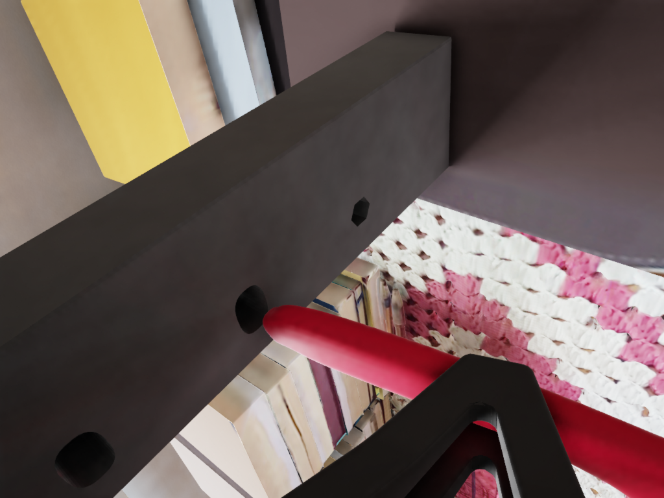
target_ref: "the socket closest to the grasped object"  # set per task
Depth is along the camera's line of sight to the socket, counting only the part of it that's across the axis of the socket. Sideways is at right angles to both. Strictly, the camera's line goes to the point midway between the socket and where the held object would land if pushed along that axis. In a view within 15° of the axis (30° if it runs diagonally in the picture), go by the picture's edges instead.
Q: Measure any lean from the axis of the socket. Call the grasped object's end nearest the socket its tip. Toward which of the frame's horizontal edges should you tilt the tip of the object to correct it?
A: Toward the top edge

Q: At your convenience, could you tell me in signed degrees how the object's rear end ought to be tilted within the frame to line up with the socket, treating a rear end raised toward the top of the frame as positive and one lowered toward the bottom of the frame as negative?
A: -7°

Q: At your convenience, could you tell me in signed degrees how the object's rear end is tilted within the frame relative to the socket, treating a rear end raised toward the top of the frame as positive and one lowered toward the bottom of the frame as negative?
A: +7°

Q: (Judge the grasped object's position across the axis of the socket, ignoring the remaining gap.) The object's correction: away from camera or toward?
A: Toward the camera.

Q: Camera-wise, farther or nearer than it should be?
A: Farther

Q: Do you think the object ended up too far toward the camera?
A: No
